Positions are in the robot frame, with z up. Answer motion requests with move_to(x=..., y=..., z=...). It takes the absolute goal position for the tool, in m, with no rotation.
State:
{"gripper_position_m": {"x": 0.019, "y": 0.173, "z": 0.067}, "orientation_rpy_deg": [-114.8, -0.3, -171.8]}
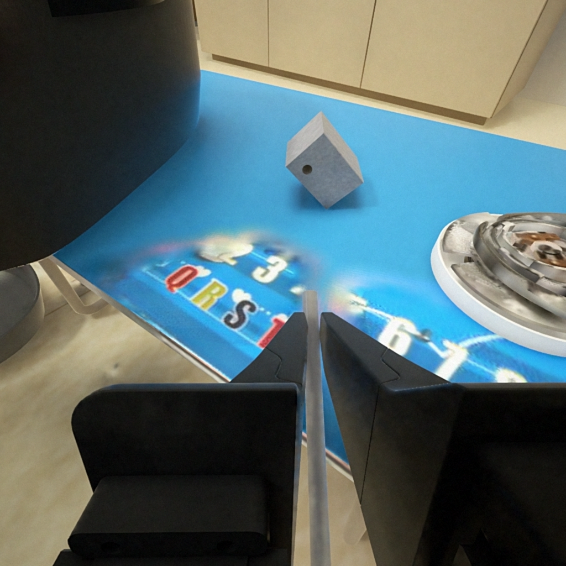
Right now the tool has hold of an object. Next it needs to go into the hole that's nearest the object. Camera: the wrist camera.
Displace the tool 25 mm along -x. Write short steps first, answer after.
Now at {"x": 0.019, "y": 0.173, "z": 0.067}
Move by {"x": -0.025, "y": 0.000, "z": 0.000}
x: 0.019 - 0.025 = -0.006
y: 0.173 + 0.000 = 0.173
z: 0.067 + 0.000 = 0.067
So: move_to(x=-0.006, y=0.173, z=0.067)
